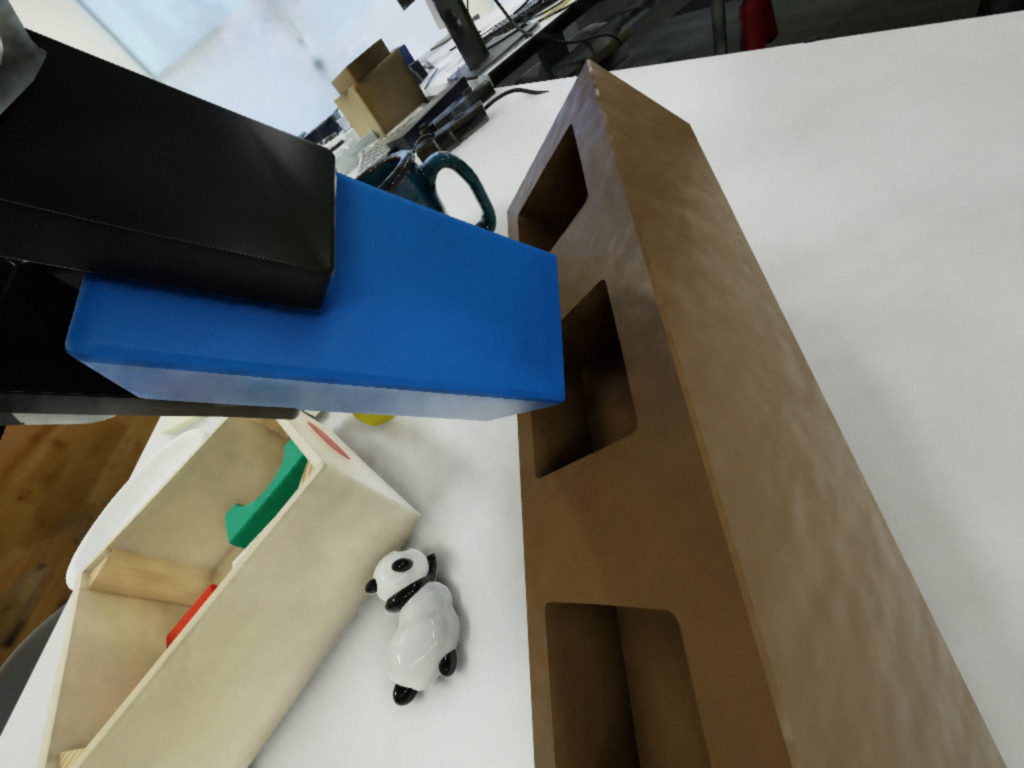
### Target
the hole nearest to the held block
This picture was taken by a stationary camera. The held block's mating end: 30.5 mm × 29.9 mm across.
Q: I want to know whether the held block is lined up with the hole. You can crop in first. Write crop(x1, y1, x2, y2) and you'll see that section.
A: crop(240, 130, 770, 660)
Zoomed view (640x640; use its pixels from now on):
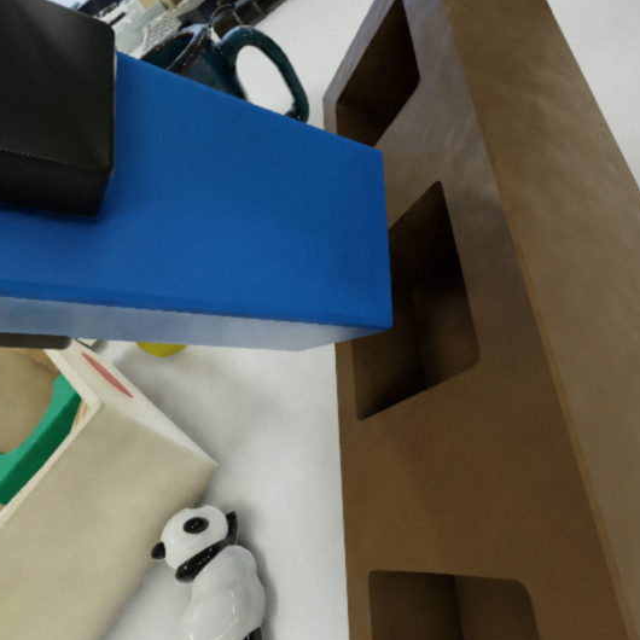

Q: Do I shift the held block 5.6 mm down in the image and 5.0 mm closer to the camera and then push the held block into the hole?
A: Not yet. Swing the held block's tail end 3° up in the image and 9° farther from the camera, pivoting on its leading end. Twist it 14° counterclockwise, as seen from its tail end. Then make that move, and slide it straight in.

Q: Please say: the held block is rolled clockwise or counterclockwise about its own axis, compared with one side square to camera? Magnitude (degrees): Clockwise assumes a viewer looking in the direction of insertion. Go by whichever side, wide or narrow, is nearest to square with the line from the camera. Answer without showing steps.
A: 23° counterclockwise

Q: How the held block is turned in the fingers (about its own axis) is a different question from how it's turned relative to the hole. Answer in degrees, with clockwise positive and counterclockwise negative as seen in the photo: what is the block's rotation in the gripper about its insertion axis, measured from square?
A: +15°
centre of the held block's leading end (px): (335, 260)
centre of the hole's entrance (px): (396, 306)
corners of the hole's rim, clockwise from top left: (440, 172), (482, 362), (357, 424), (346, 273)
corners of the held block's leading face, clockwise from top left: (294, 212), (384, 143), (395, 329), (295, 353)
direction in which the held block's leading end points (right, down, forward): [0.84, 0.10, 0.53]
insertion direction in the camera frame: [0.90, 0.18, 0.40]
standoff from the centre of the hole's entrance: 11.6 mm
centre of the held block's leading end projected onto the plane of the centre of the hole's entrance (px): (389, 273)
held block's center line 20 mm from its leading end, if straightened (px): (225, 232)
